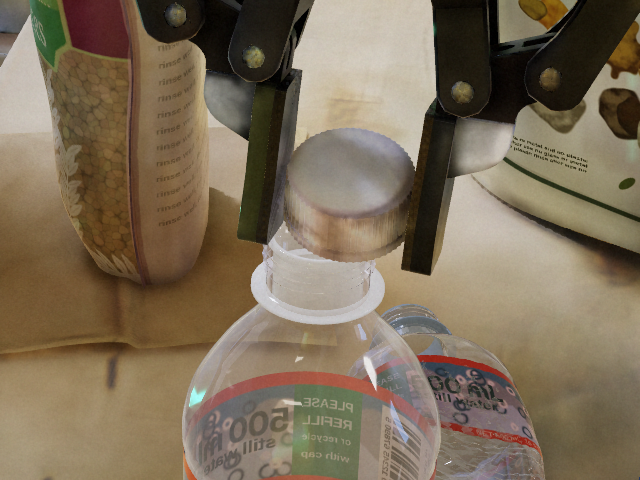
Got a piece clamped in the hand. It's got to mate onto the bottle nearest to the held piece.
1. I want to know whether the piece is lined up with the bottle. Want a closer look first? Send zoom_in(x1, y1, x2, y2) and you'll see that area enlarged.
zoom_in(250, 60, 530, 340)
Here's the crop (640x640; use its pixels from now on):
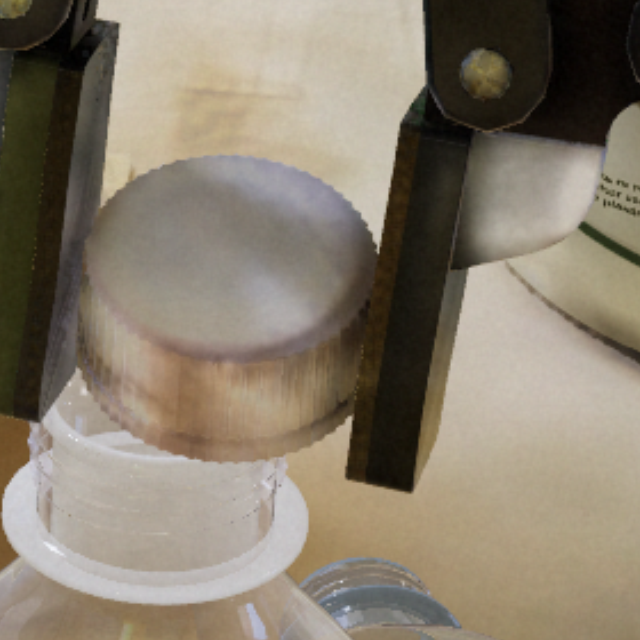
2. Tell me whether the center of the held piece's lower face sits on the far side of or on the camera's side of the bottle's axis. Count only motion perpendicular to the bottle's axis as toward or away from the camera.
Camera's side
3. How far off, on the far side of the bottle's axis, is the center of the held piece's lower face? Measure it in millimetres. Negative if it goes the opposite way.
-2.0
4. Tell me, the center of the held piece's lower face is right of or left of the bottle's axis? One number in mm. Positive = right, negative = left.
6.4
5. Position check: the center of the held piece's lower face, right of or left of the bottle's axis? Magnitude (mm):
6.4 mm right
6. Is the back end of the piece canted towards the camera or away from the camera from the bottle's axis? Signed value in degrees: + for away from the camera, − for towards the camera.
-16
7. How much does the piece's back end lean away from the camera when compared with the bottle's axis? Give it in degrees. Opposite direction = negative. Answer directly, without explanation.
-16
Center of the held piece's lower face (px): (225,354)
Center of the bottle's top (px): (160,399)
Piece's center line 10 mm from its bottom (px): (229,287)
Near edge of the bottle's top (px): (156,465)
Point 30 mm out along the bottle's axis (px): (171,144)
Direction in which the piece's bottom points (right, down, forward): [-0.03, 0.66, 0.75]
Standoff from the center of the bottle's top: 7.0 mm
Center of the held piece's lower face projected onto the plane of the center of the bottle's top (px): (222,412)
